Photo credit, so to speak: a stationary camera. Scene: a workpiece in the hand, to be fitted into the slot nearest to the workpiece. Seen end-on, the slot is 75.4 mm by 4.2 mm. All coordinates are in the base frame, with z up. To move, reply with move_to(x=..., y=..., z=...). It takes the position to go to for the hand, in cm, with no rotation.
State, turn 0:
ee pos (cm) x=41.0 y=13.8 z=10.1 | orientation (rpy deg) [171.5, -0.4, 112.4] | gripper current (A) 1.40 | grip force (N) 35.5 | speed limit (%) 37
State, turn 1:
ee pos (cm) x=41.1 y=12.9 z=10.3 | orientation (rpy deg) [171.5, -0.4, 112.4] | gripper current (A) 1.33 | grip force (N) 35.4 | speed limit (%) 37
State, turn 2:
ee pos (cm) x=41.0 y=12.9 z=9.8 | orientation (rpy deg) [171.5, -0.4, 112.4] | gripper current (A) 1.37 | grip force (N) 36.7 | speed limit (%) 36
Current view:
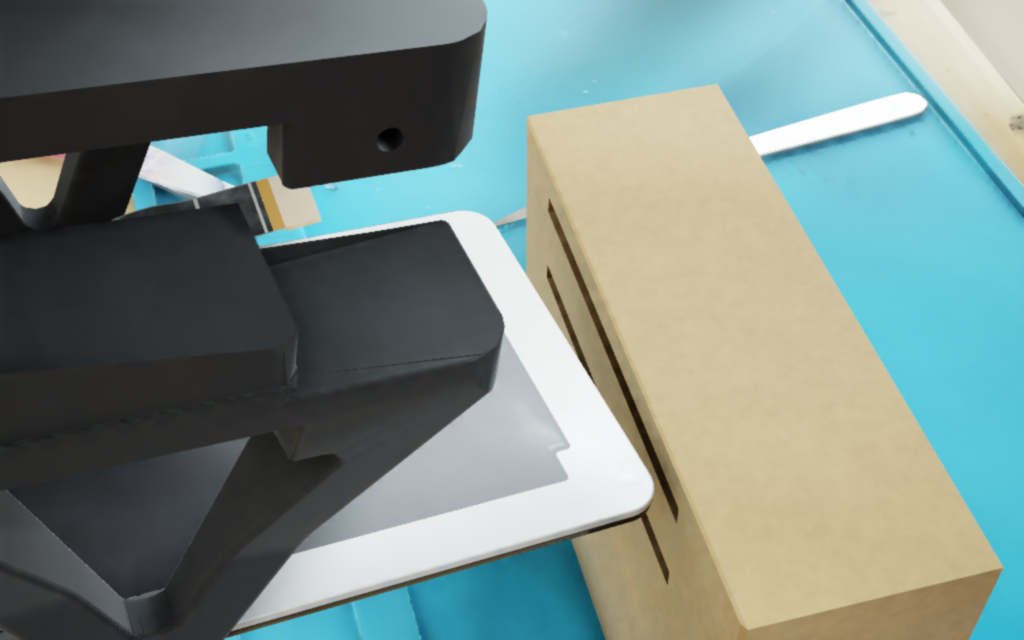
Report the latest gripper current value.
1.37 A
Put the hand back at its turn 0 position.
move_to(x=41.0, y=13.8, z=10.1)
